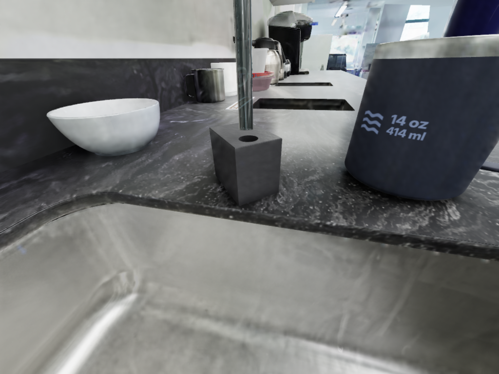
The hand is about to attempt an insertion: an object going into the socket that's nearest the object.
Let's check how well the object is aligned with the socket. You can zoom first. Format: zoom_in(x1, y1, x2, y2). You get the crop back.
zoom_in(200, 70, 300, 170)
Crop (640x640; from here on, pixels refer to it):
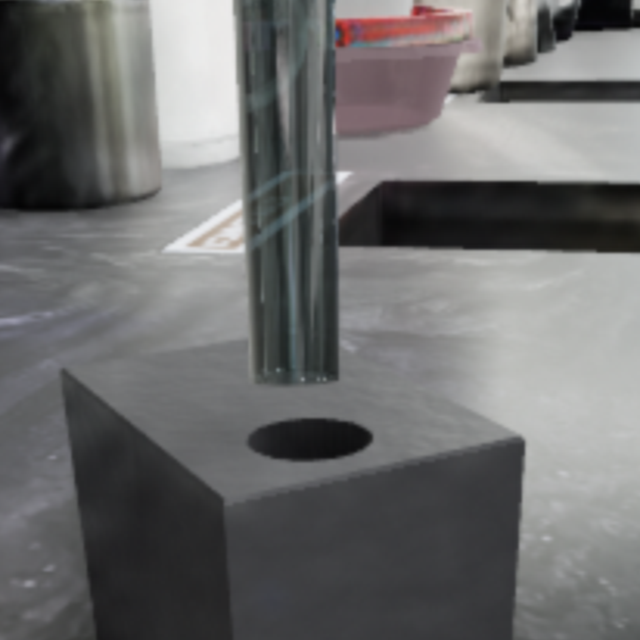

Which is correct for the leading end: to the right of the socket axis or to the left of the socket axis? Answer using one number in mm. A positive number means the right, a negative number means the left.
-1.4

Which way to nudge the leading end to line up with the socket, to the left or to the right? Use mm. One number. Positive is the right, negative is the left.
1.4

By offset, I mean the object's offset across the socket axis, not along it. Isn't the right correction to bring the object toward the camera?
Yes

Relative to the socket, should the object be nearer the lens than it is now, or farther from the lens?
Nearer

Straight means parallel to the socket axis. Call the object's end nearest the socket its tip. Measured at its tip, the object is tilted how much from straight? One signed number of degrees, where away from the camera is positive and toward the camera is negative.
-7.7°
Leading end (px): x=294, y=378
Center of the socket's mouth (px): x=309, y=438
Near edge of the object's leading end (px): x=294, y=386
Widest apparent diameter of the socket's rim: 126 px
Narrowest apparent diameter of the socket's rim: 43 px
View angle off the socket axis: 70.9°
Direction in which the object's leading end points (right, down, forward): [0.02, 0.90, 0.43]
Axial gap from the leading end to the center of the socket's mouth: 6.1 mm
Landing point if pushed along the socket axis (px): x=296, y=432
